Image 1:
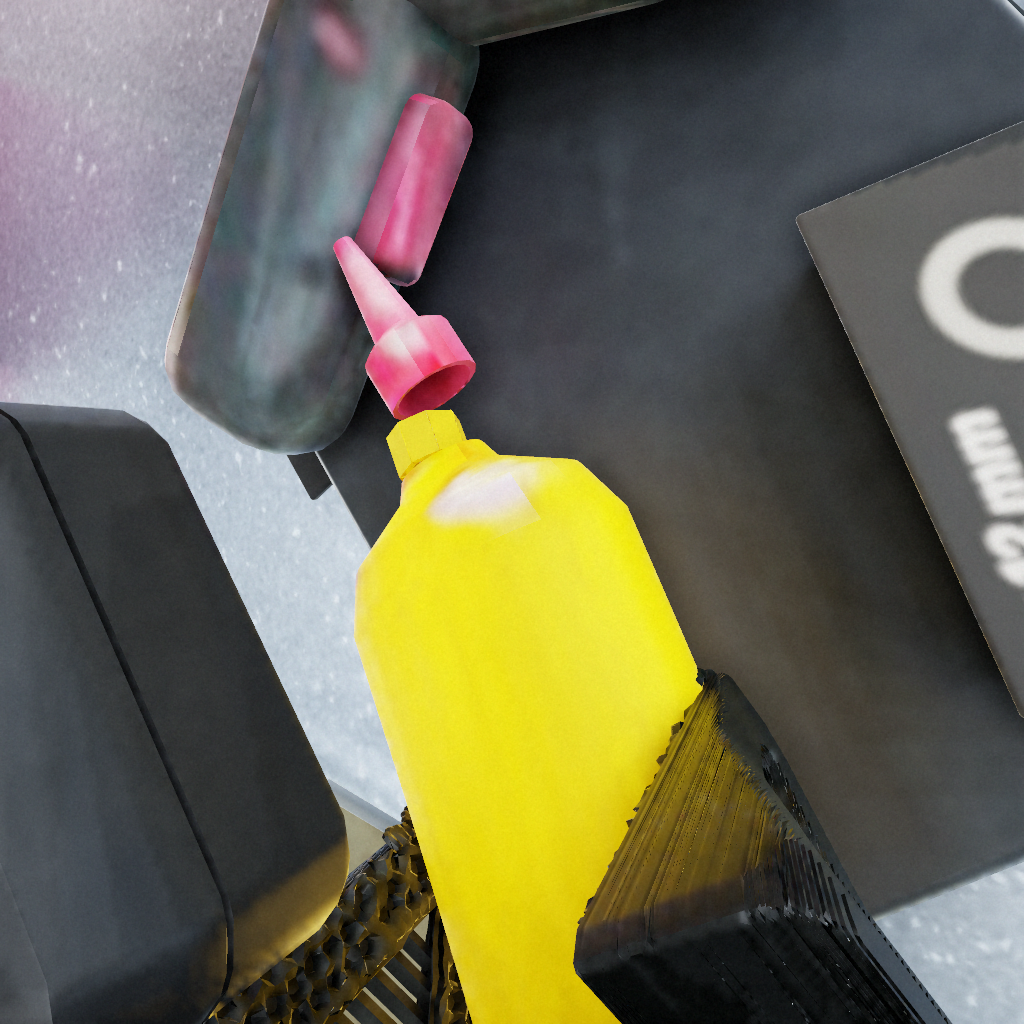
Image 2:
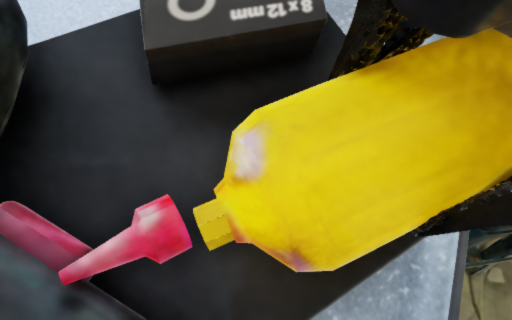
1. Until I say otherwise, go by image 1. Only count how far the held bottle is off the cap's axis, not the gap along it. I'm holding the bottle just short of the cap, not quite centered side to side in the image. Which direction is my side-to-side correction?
Rightward.

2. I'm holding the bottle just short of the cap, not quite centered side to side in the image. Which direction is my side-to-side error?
Leftward.

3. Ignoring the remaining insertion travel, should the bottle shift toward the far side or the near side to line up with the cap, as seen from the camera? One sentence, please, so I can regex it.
It should shift toward the near side.

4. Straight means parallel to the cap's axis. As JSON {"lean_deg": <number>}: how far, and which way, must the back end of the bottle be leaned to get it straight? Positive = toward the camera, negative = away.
{"lean_deg": -10}

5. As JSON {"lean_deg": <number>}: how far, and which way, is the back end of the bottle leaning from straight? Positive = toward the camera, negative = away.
{"lean_deg": 10}

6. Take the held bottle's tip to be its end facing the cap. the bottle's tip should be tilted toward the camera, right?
yes

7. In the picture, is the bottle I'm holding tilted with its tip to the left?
No
